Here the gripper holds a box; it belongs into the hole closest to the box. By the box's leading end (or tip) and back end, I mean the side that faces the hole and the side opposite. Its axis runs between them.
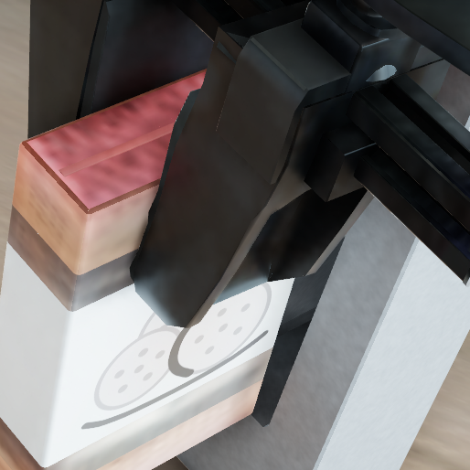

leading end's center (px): [267, 243]
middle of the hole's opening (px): [292, 248]
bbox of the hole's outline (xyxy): [206, 33, 399, 431]
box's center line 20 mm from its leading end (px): [169, 290]
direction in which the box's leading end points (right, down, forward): [0.73, -0.37, 0.57]
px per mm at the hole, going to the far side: 3.8
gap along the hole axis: 0.0040 m
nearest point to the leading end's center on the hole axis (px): [274, 257]
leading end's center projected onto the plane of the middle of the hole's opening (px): [284, 235]

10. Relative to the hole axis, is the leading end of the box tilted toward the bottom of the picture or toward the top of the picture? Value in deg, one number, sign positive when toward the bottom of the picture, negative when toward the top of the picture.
-1

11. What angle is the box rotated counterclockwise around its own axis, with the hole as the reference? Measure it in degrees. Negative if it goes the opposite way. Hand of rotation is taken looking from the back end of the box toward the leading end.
0
